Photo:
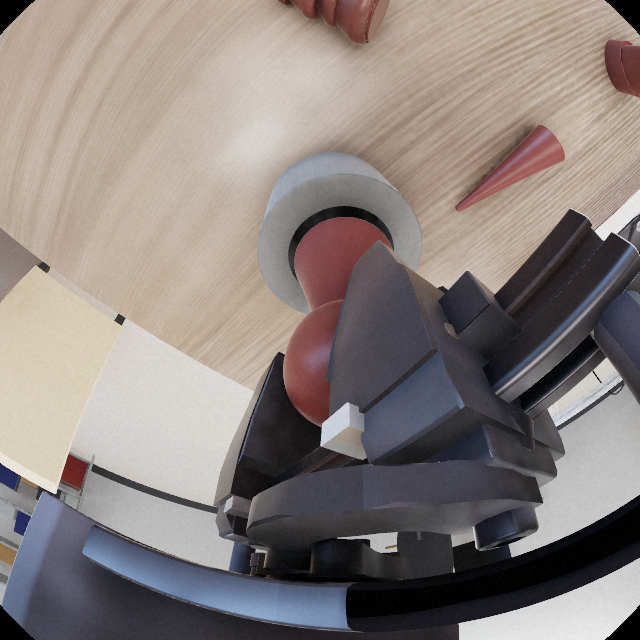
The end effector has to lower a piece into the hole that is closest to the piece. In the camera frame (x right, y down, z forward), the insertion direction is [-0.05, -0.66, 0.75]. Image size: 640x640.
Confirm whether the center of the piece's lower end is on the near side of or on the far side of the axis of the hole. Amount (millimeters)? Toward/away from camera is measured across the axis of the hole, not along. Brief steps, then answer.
Leading end at [344, 261], hole at [342, 256]
Gap along the axis ≈ 4.1 mm
Pushed straight in, it lands at [343, 256]
Its miss has a component of 0.6 px to the far side
Scale that way ≈ 2.13 px/mm
Offset = 0.6 / 2.13 = 0.3 mm
Final answer: Far side, 0.3 mm

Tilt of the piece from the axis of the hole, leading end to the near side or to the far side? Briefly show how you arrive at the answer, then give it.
Leading end at [344, 261]
10 mm back along its center line: [345, 274]
If it were straight, that would be at [347, 275]
The difference has a component of 1.5 px to the near side
At about 2.28 px/mm, that's 1.5 / 2.28 = 0.7 mm
Its back end leans asin(0.7 / 10) = 4° that way, so its leading end points to the far side
Final answer: Far side

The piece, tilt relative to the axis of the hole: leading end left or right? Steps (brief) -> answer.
Leading end at [344, 261]
10 mm back along its center line: [345, 274]
If it were straight, that would be at [347, 275]
The difference has a component of 1.7 px left
At about 2.74 px/mm, that's 1.7 / 2.74 = 0.6 mm
Its back end leans asin(0.6 / 10) = 3° that way, so its leading end points right
Final answer: Right
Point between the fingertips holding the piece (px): [344, 330]
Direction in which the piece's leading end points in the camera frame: [0.02, -0.63, 0.78]
